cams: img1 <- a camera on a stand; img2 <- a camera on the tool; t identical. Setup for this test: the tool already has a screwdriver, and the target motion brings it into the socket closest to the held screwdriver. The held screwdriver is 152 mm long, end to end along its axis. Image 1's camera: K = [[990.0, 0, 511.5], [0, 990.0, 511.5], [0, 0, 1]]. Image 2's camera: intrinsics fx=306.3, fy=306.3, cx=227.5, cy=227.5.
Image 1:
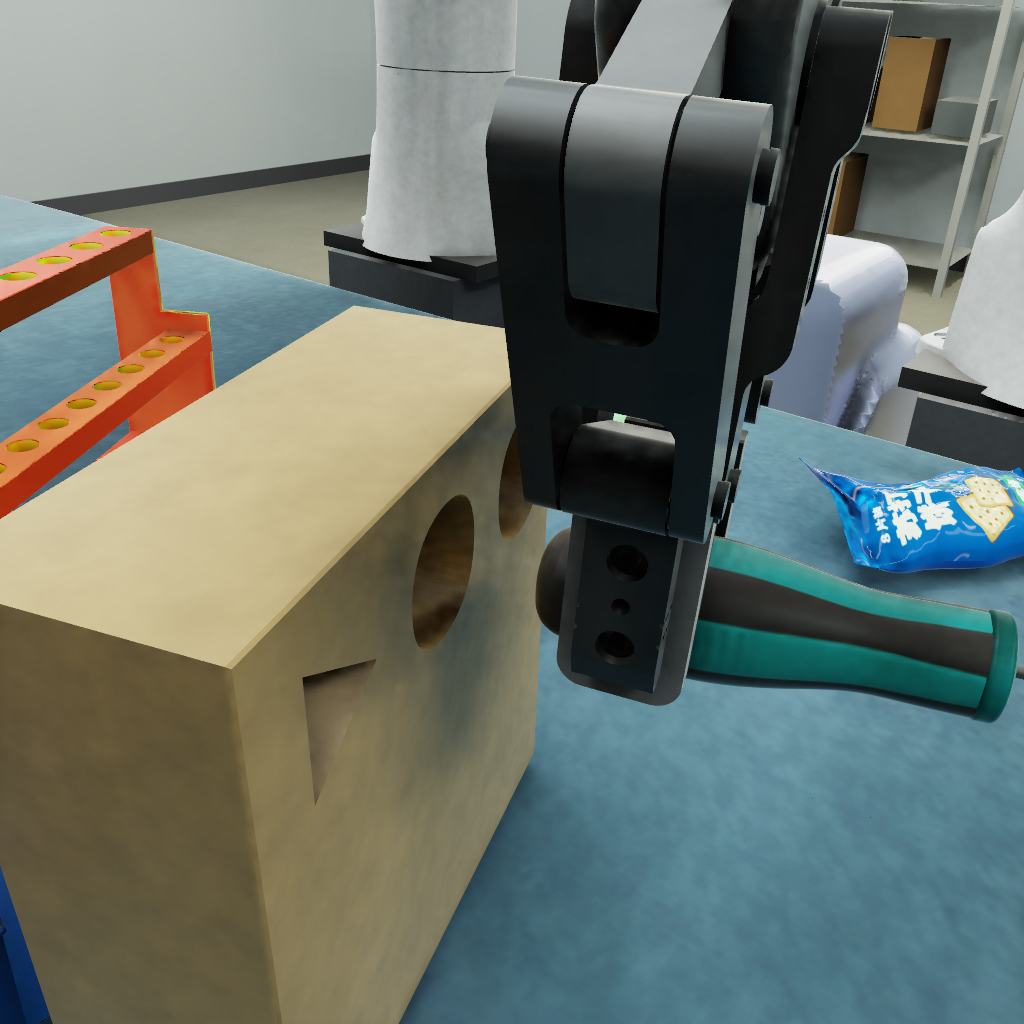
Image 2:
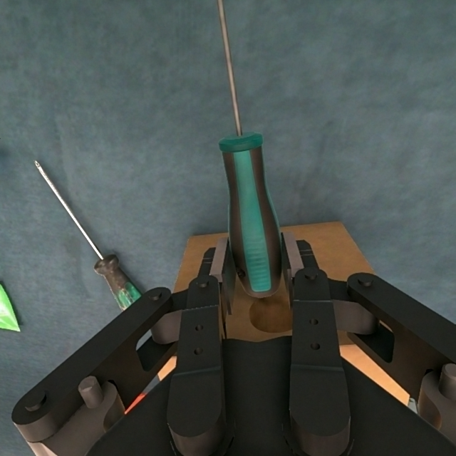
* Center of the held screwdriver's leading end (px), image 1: [543, 574]
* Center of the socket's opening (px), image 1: [445, 572]
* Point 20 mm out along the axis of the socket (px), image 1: [544, 595]
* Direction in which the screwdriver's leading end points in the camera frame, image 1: [-0.95, -0.18, 0.26]
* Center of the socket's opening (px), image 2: [274, 312]
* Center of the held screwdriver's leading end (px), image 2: [262, 289]
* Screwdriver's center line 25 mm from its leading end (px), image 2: [256, 249]
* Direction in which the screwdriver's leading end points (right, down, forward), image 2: [0.17, 0.88, 0.45]
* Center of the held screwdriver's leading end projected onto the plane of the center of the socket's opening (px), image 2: [264, 314]
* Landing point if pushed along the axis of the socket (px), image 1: [456, 554]
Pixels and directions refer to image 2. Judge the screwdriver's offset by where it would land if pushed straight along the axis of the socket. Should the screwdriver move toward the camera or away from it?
away
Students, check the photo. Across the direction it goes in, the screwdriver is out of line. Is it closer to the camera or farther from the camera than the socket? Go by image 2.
Closer
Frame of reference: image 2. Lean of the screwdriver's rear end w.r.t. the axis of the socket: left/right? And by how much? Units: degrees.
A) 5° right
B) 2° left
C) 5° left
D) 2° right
B
